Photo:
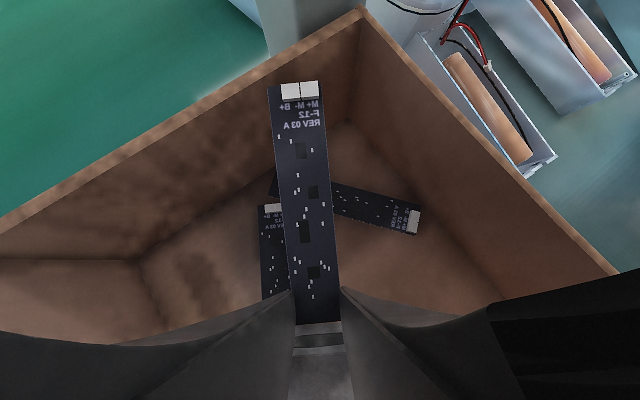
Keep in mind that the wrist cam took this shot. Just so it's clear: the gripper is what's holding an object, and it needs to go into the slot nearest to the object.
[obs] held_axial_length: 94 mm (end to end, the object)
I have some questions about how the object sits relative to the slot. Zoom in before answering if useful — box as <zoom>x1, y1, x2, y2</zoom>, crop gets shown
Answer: <zoom>160, 130, 430, 400</zoom>
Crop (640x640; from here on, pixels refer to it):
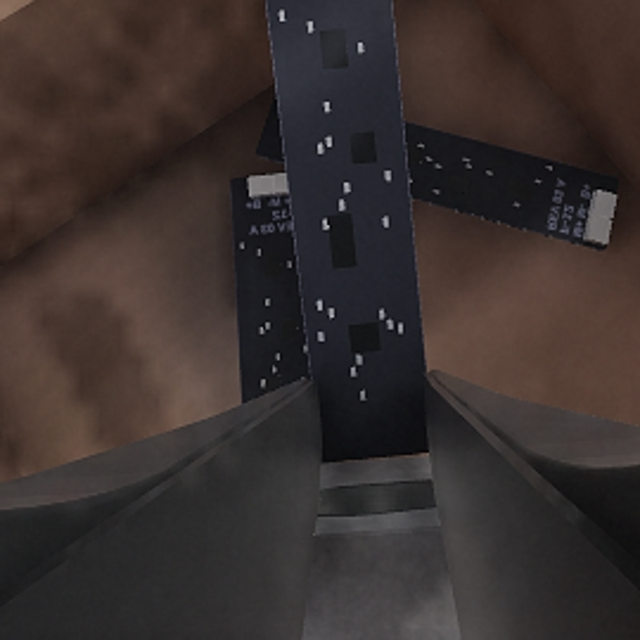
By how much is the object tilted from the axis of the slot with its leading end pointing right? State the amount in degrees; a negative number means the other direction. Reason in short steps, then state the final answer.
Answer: Leading end at (377,456)
50 mm back along its center line: (348,173)
If it were straight, that would be at (353,171)
The difference has a component of 5.3 px left
At about 6.04 px/mm, that's 5.3 / 6.04 = 0.9 mm
Its rear end leans asin(0.9 / 50) = 1° that way, so its leading end points right
=> 1
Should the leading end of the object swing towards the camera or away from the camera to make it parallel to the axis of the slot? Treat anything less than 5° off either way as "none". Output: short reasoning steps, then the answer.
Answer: If it were straight, the object would be seen about 59° from end-on
It's seen about 56° from end-on
Its rear end leans 59 - 56 = 3° towards the camera, so its leading end points away from the camera
=> none
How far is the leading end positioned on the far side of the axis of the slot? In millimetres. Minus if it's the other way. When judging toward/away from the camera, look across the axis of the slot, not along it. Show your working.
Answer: Leading end at (377,456), slot at (382,497)
Gap along the axis ≈ 1.7 mm
Pushed straight in, it lands at (378,465)
Its miss has a component of 32.4 px away from the camera
Scale that way ≈ 3.71 px/mm
Offset = 32.4 / 3.71 = 8.7 mm
=> 8.7
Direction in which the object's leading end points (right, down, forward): [0.10, 0.99, 0.13]
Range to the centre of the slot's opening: 10.6 cm
